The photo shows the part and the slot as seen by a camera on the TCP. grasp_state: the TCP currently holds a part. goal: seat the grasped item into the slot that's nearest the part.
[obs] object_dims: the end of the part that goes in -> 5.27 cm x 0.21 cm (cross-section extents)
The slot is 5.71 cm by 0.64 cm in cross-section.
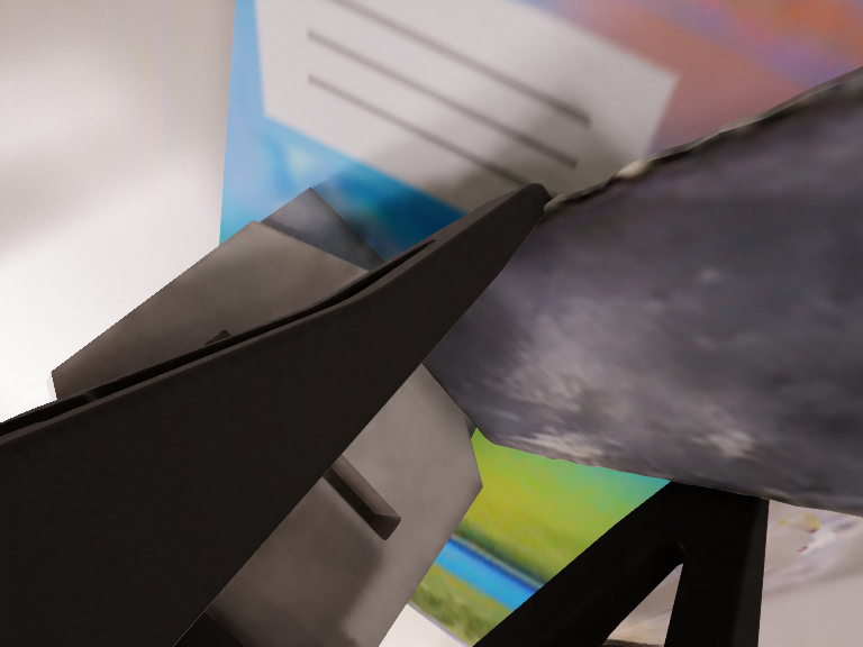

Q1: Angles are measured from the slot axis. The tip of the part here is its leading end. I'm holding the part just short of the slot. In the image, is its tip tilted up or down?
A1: Up
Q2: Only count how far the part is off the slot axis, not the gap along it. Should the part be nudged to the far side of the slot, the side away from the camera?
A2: No
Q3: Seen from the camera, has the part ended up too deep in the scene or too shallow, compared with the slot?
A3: Too deep
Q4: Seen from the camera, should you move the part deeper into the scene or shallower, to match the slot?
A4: Shallower
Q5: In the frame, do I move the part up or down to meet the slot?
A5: down
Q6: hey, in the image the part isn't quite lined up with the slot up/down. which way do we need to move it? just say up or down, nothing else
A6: down
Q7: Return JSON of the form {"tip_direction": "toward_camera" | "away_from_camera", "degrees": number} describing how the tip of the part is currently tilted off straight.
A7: {"tip_direction": "away_from_camera", "degrees": 7.6}
